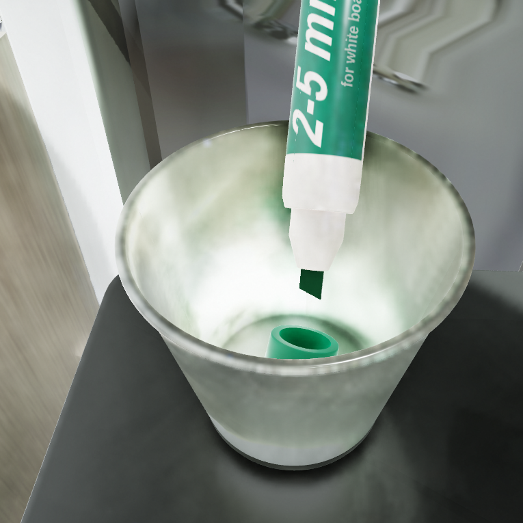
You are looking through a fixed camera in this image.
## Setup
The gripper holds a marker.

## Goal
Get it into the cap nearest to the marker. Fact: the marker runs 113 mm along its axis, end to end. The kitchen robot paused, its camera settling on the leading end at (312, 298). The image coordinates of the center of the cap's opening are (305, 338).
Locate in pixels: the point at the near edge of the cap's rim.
(302, 347)
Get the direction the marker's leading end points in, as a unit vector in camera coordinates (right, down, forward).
[-0.10, 0.99, 0.06]
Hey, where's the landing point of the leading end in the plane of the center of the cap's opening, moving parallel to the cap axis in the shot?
(302, 345)
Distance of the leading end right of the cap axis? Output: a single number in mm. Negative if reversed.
-0.3
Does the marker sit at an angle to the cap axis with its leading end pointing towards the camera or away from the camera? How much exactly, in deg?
towards, 9°
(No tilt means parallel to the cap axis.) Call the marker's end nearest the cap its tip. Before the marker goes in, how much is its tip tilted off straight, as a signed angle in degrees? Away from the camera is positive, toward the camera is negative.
-9°
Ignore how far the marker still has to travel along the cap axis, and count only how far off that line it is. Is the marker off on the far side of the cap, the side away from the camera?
No
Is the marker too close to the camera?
Yes.
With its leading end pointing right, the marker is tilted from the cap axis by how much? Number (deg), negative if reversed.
7
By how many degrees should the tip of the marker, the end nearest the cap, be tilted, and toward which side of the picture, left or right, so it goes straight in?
7° to the left
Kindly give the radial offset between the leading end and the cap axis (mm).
4.8 mm
